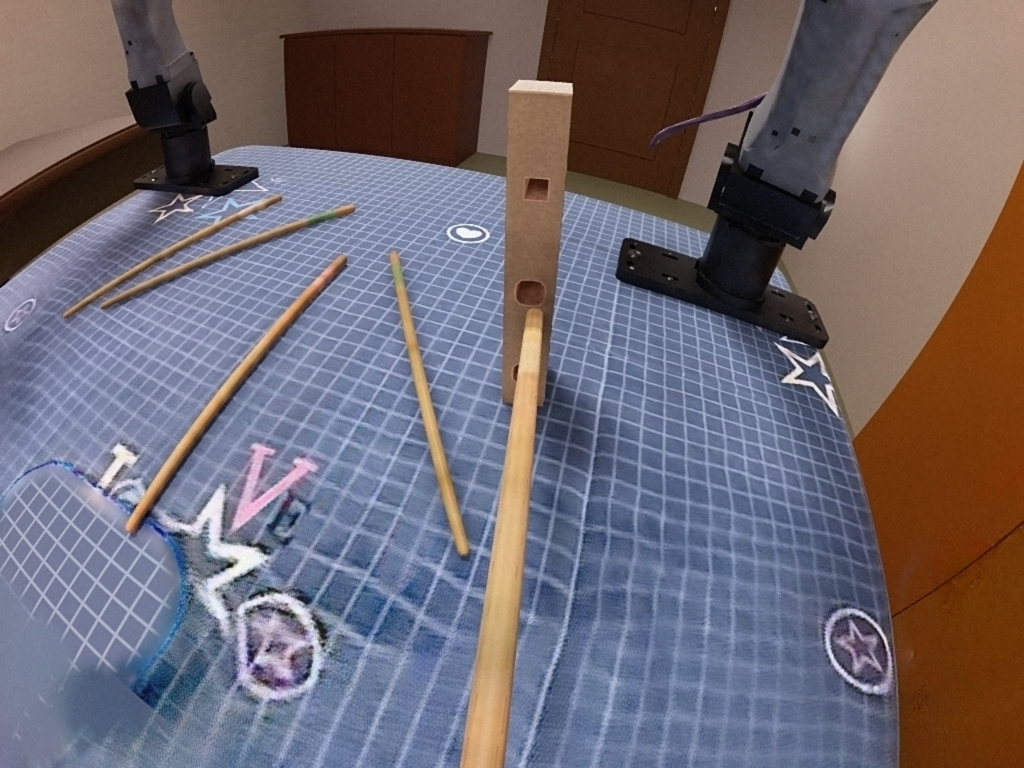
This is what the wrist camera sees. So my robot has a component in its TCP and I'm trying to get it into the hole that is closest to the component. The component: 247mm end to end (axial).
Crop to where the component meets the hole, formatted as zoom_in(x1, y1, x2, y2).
zoom_in(480, 250, 580, 350)
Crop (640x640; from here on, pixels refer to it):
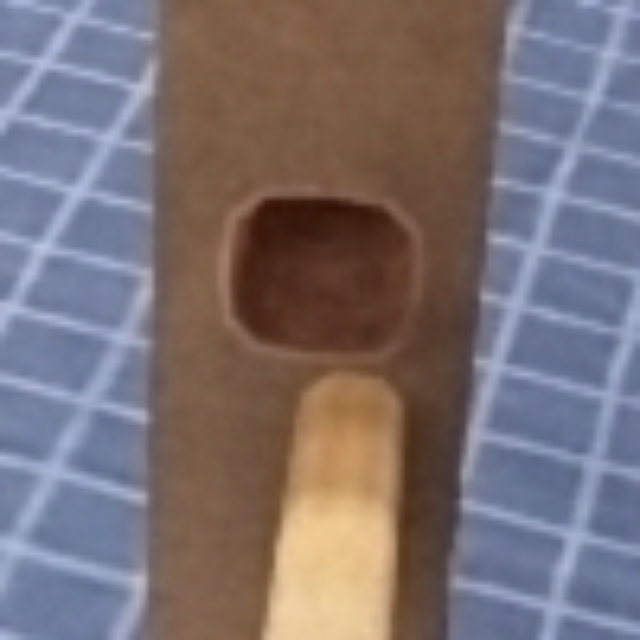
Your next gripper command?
Swing the component's rear end 11.5° away from the viewer, pivoting on its leading end. Move the component 3 mm to the left. Then guide it straight in.
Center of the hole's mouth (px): (321, 276)
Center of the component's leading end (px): (352, 411)
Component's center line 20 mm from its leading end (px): (337, 547)
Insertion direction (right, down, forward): [0.11, -0.68, 0.72]
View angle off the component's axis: 23.5°
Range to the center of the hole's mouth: 20.5 cm
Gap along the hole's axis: 16 mm
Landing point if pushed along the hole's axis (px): (369, 277)
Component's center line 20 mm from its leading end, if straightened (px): (327, 603)
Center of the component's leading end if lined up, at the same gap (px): (301, 410)
